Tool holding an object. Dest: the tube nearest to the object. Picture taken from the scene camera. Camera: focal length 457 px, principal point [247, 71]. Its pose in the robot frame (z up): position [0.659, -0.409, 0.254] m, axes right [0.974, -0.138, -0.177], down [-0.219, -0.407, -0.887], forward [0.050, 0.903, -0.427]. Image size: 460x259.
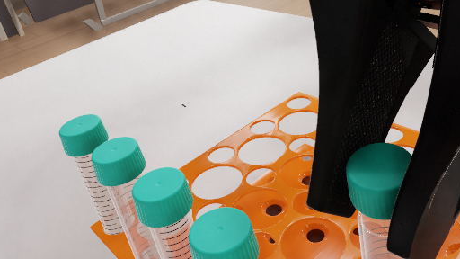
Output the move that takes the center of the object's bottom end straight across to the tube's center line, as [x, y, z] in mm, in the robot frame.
[-2.6, -6.2, 0.0]

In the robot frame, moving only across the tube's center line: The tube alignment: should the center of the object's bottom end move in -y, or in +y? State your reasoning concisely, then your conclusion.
Move right ≈ -0.3 mm, along [0.94, -0.35, 0.00]
Move away from the camera ≈ -6.7 mm, along [0.35, 0.94, 0.00]
y: -0.3 × -0.35 + -6.7 × 0.94 = -6.2 mm
Final answer: -y

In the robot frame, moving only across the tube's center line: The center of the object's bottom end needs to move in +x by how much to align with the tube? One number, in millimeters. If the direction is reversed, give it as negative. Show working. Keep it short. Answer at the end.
Move right ≈ -0.3 mm, along [0.94, -0.35, 0.00]
Move away from the camera ≈ -6.7 mm, along [0.35, 0.94, 0.00]
x: -0.3 × 0.94 + -6.7 × 0.35 = -2.6 mm
Final answer: -2.6

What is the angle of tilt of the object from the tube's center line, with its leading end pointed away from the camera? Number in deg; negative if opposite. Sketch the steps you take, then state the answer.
If it were straight, the object would be seen about 49° from end-on
It's seen about 41° from end-on
Its upper end leans 49 - 41 = 8° towards the camera, so its leading end points away from the camera
Final answer: 8

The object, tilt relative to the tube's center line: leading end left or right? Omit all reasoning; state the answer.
right

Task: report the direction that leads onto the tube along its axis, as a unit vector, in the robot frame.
[0.00, 0.00, -1.00]

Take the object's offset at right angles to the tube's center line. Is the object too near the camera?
No
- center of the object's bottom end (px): [385, 191]
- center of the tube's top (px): [385, 217]
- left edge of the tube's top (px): [357, 216]
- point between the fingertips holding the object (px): [364, 233]
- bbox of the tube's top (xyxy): [357, 197, 415, 238]
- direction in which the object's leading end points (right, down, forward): [0.29, 0.81, 0.51]
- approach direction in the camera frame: [0.18, 0.89, 0.43]
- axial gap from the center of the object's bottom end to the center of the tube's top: 3.9 mm
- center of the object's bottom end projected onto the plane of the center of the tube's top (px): [385, 201]
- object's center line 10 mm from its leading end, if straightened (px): [383, 165]
